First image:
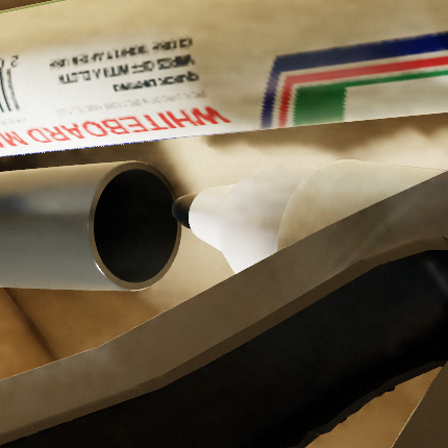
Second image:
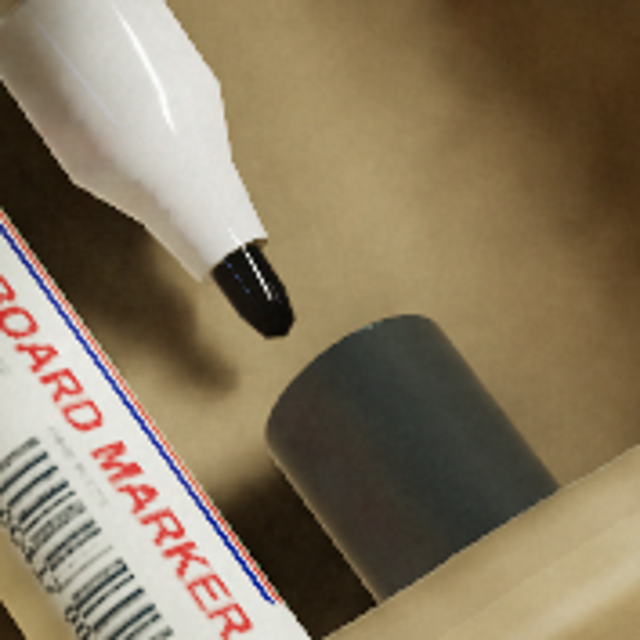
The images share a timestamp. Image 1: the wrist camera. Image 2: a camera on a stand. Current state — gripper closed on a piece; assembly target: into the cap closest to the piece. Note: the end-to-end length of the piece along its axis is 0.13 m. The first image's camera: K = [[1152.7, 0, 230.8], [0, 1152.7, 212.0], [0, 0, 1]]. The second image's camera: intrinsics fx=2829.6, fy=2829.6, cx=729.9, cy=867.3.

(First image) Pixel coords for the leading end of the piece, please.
(178, 207)
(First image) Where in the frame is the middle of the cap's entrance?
(136, 225)
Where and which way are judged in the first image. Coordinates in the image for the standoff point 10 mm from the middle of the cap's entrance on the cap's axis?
(199, 223)
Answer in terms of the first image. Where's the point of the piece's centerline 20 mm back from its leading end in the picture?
(289, 228)
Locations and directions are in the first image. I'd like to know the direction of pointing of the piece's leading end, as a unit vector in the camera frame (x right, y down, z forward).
[-0.59, -0.11, 0.80]
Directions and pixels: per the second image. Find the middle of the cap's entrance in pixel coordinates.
(352, 388)
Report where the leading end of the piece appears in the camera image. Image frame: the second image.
(286, 337)
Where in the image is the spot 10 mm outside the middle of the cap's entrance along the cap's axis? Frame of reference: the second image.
(274, 284)
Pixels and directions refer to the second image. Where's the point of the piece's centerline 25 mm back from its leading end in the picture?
(85, 45)
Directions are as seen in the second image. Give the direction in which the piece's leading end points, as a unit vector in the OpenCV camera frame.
[0.57, 0.82, 0.04]
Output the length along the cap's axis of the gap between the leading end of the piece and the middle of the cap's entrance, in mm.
7 mm
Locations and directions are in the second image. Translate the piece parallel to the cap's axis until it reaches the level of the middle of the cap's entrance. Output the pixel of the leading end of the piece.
(337, 406)
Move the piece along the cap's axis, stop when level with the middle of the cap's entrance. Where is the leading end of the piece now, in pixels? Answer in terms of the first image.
(137, 209)
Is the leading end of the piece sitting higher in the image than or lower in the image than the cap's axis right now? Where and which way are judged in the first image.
Higher
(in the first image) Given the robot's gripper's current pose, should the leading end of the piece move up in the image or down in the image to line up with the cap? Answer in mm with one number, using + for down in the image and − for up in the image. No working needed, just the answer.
2
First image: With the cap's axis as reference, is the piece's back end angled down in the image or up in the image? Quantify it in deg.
Down, 7°
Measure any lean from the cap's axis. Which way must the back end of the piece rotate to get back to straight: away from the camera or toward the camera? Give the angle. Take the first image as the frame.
Away from the camera, 13°
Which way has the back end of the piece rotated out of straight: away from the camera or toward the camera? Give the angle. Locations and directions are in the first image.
Toward the camera, 13°
